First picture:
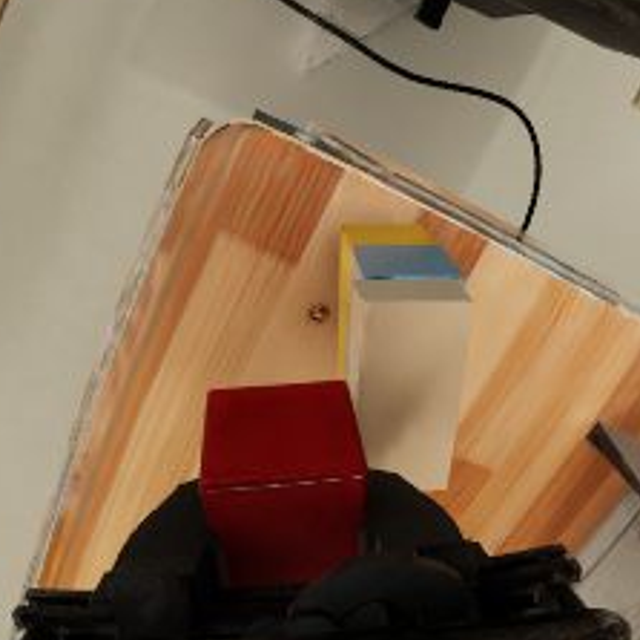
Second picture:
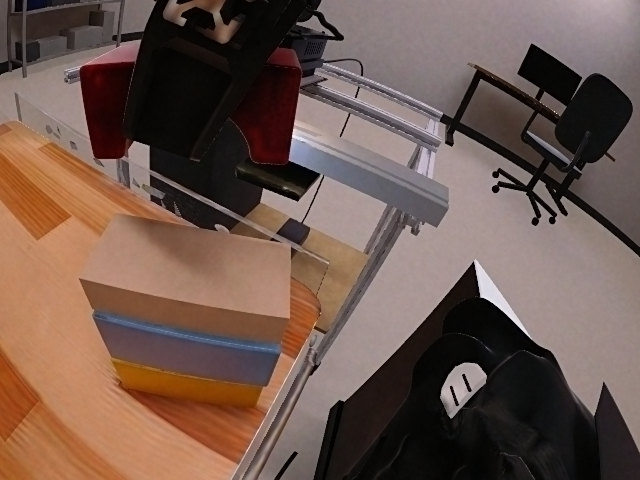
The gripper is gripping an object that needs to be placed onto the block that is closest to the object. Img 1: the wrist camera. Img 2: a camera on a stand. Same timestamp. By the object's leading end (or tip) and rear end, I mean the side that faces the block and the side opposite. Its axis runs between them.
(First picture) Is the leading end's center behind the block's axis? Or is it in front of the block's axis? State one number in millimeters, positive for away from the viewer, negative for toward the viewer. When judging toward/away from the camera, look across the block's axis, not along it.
1
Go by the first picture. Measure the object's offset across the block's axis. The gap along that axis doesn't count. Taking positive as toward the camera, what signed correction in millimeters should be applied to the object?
+1 mm
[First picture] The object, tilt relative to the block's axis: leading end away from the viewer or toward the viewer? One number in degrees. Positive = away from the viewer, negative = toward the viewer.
-6
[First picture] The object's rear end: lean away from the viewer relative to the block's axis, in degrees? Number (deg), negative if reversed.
6
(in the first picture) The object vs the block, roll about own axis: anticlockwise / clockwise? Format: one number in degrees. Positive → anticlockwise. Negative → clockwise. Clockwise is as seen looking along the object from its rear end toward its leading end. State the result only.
5
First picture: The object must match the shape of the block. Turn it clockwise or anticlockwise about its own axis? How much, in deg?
5° clockwise
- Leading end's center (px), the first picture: x=288, y=483
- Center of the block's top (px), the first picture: x=408, y=406
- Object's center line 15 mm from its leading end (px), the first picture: x=291, y=530
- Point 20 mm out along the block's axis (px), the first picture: x=424, y=450
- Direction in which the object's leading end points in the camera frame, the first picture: [-0.08, -0.45, 0.89]
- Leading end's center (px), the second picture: x=194, y=139
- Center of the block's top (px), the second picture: x=189, y=260
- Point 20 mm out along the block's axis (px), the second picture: x=190, y=204
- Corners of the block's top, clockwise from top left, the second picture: x=115, y=211, x=291, y=243, x=291, y=319, x=76, y=278
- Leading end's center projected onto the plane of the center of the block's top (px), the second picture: x=190, y=191
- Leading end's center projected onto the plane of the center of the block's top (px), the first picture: x=286, y=434
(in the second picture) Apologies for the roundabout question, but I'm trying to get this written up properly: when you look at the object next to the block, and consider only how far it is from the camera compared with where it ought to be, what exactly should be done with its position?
Move it closer to the camera
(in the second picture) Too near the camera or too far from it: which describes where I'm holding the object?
Too far from it.
